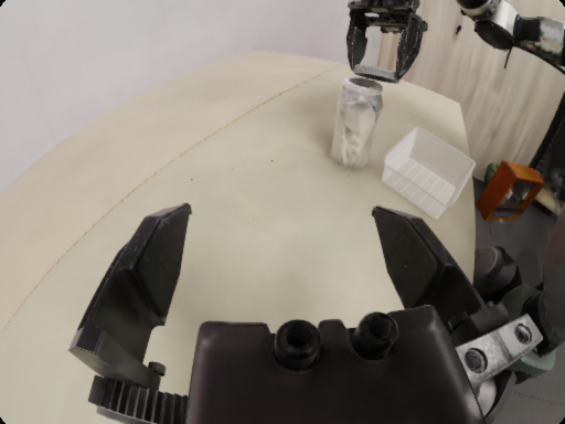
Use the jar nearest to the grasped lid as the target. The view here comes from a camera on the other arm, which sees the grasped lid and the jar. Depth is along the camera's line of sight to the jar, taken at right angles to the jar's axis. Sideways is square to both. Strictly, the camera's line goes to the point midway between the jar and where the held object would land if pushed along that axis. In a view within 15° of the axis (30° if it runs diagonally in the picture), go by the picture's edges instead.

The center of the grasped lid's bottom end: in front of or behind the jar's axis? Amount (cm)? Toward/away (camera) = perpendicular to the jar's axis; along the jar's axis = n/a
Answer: Unclear from this view: probably between 1.50 cm in front and 0.50 cm behind. I'd look again from closer, or from another side.
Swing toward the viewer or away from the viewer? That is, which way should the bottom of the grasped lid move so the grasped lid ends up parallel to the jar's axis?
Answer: Away
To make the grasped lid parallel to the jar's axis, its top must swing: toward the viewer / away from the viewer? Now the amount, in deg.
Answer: Toward, 20°
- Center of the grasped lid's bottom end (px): (376, 78)
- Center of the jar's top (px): (363, 82)
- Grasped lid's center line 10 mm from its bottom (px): (377, 69)
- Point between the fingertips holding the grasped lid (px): (375, 74)
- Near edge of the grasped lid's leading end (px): (377, 75)
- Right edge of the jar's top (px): (382, 86)
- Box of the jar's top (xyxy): [344, 76, 382, 88]
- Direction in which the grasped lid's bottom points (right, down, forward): [-0.11, 0.87, 0.49]
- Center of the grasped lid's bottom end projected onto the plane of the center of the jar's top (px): (374, 86)
